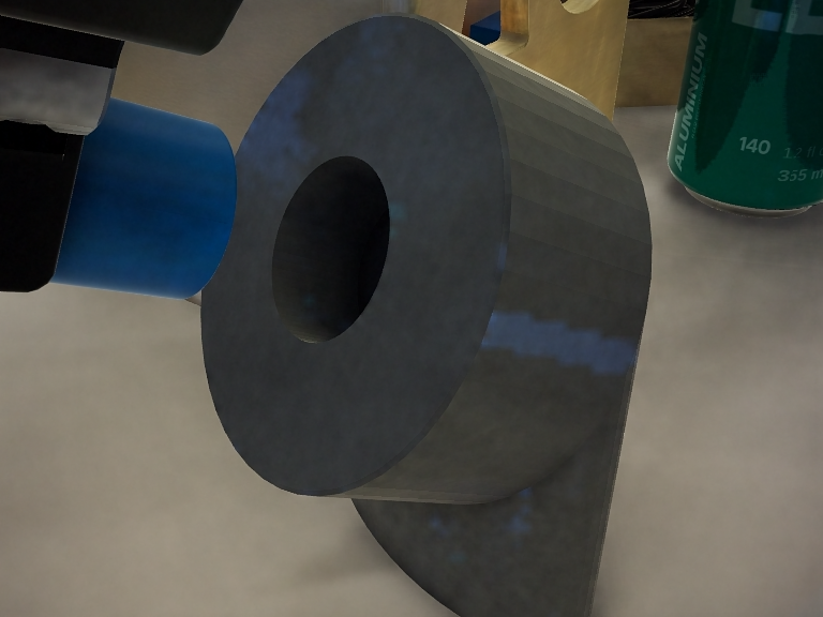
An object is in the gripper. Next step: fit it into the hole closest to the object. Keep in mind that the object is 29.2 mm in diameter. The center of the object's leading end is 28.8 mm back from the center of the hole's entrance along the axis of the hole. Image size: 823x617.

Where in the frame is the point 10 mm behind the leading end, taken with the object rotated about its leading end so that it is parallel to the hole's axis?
(137, 196)
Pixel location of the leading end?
(193, 211)
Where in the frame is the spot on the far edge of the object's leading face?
(156, 201)
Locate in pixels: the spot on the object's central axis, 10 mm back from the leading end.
(135, 200)
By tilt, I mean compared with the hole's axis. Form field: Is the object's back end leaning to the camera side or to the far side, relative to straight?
The back end leans 2° to the far side.
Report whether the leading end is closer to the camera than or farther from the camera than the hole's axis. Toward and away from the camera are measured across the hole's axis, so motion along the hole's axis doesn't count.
closer
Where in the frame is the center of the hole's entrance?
(326, 248)
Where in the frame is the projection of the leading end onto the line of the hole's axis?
(188, 212)
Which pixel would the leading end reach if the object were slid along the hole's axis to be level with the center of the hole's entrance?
(331, 248)
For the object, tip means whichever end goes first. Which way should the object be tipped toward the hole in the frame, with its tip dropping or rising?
dropping
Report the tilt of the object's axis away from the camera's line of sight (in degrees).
64
